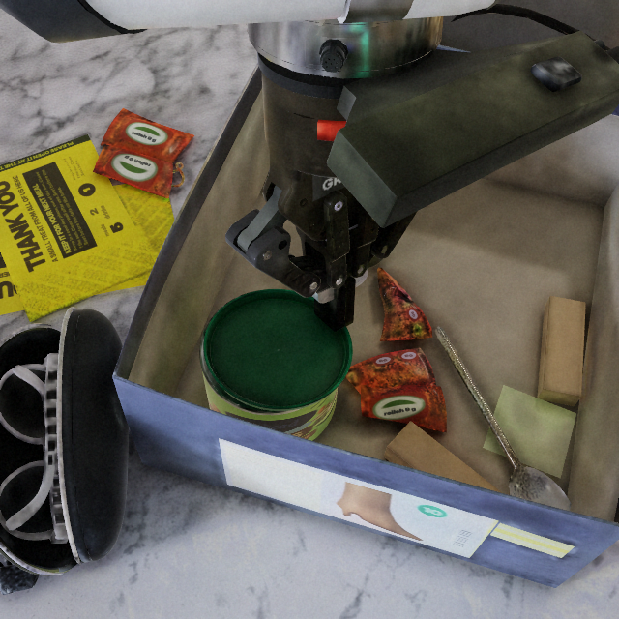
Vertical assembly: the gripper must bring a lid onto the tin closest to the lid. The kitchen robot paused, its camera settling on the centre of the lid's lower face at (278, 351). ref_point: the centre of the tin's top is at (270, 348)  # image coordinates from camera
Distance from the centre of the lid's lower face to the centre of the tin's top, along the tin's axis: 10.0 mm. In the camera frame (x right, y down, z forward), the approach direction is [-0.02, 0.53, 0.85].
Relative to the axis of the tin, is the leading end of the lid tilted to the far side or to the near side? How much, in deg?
near side, 7°

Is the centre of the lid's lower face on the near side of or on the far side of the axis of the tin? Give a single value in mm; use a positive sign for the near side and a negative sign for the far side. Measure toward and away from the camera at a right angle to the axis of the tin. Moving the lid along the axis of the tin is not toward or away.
7.7

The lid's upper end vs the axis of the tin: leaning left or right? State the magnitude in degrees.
right, 4°

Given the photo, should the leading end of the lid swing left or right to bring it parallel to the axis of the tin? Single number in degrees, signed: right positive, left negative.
4
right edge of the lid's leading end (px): (349, 351)
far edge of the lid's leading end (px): (275, 295)
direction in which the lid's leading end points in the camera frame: [-0.09, 0.63, 0.77]
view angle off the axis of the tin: 29°
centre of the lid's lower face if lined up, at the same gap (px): (270, 340)
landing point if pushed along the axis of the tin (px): (278, 359)
